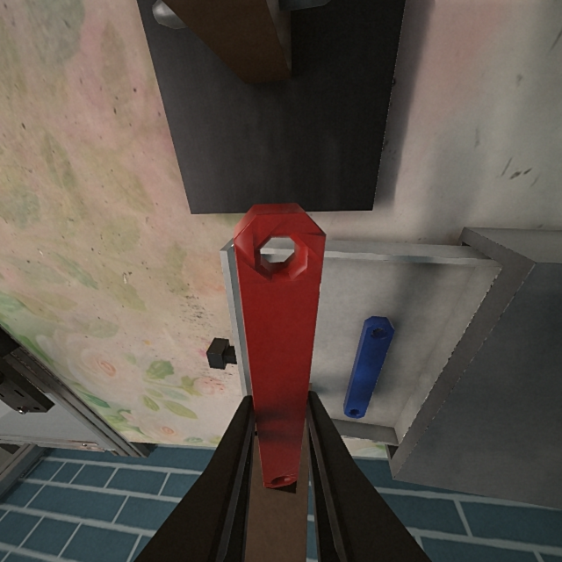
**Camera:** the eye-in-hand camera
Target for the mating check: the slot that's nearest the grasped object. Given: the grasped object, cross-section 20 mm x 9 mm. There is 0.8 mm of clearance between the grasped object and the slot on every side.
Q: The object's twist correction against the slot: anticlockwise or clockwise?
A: The twist correction is clockwise.
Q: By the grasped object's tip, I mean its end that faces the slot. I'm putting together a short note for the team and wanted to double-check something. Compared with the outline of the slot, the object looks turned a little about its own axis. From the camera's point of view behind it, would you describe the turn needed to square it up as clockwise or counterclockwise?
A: Clockwise
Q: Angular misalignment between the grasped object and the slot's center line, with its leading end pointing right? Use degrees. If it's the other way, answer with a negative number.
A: 0
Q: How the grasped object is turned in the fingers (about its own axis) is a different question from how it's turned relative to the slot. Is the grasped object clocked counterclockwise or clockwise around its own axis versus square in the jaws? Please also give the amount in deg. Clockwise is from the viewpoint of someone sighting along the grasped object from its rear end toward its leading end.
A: 8° counterclockwise
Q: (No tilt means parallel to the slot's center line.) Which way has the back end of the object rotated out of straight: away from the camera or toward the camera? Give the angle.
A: Toward the camera, 2°
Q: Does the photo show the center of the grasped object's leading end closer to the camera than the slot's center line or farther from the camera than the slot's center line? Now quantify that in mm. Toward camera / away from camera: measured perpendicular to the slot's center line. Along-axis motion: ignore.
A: 6.4 mm closer
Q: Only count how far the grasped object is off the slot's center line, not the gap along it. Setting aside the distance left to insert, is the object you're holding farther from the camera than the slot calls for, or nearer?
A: Nearer
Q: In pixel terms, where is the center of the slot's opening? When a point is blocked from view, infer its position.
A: (281, 480)
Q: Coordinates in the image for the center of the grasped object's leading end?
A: (280, 476)
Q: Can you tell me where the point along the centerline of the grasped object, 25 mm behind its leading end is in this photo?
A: (279, 459)
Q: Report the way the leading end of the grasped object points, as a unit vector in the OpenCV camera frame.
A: [0.00, 0.85, 0.53]
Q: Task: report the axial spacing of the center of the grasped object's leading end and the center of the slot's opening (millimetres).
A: 27.3
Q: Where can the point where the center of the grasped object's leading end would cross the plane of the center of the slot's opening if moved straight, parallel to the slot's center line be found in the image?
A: (280, 493)
